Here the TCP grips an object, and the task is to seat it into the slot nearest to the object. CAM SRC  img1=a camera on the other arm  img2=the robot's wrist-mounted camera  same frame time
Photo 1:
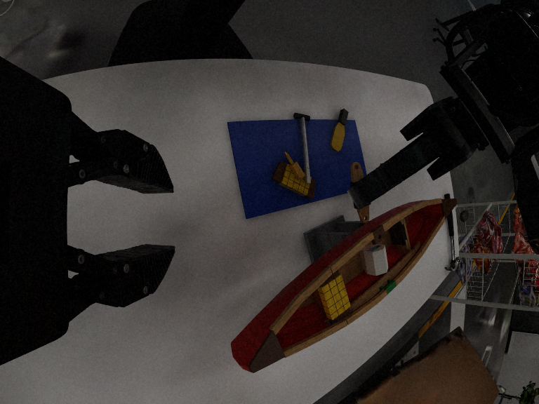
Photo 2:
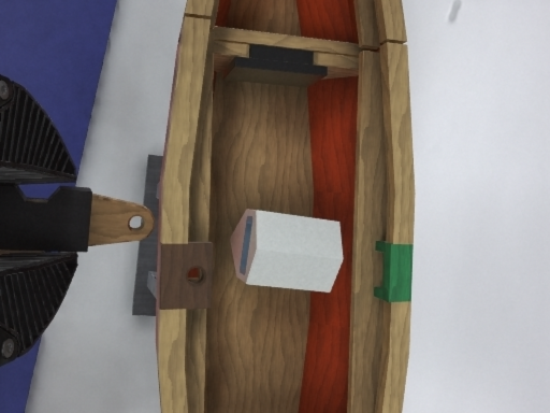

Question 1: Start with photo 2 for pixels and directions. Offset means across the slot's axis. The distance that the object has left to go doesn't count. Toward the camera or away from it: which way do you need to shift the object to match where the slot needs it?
Toward
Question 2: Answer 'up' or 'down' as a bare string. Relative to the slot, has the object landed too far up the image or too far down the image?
up
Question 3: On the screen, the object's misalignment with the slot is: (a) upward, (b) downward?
(a) upward
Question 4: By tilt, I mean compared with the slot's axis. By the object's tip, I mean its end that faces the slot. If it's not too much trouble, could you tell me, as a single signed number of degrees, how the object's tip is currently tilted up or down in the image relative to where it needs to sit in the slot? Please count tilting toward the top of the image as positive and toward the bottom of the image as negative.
+4.3°
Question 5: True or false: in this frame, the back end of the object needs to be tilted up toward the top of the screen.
True
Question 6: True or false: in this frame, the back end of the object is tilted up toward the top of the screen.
False
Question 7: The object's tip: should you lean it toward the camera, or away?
toward
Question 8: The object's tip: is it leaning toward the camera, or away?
away
